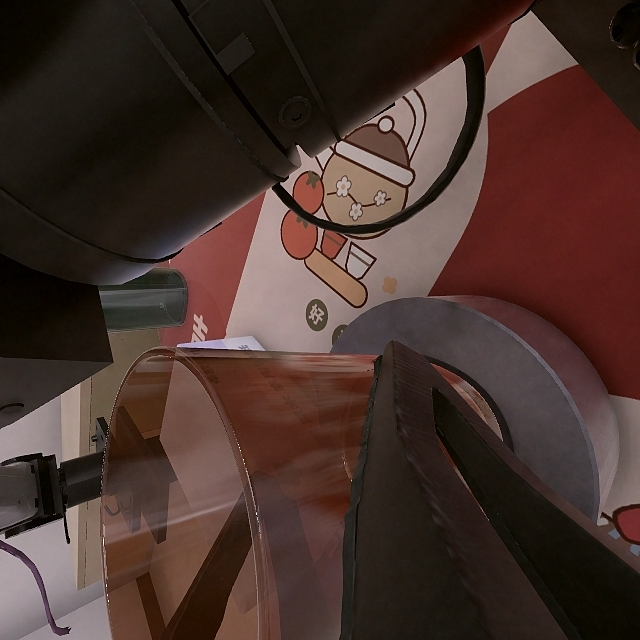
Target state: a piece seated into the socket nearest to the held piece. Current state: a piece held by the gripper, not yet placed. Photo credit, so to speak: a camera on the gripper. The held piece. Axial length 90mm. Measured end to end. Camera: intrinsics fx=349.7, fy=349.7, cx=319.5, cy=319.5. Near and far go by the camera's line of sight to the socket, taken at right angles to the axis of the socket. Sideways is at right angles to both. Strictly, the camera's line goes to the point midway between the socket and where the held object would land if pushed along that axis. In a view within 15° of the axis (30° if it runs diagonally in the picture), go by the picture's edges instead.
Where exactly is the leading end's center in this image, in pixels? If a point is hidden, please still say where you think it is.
[411, 444]
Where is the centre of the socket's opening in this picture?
[416, 441]
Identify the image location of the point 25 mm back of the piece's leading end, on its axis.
[369, 459]
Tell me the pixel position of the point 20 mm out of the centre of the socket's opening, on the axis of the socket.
[384, 460]
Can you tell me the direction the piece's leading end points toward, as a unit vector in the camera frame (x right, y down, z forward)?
[0.70, 0.07, 0.71]
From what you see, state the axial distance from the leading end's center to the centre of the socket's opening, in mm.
4.0 mm
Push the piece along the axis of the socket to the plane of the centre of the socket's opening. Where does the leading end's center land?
[416, 441]
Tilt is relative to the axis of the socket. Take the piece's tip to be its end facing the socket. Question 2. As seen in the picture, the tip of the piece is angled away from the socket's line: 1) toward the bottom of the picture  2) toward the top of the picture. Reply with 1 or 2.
1
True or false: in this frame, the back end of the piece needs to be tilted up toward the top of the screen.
False
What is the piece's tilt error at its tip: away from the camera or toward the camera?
The tip is off by 6° away from the camera.
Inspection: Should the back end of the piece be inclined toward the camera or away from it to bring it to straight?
The back end should be inclined 6° away from the camera.
